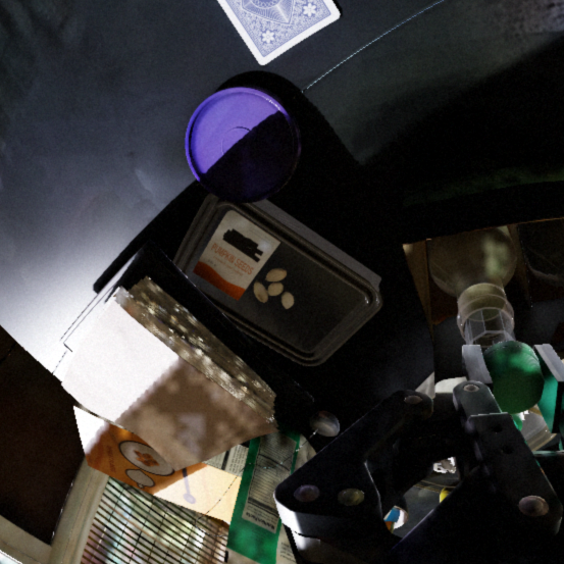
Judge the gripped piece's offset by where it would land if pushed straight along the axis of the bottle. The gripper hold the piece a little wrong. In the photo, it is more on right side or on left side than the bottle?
Right side
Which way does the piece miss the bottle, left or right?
right
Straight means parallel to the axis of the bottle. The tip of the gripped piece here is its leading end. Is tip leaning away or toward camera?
away
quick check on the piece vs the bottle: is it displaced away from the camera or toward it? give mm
away from the camera, 7 mm
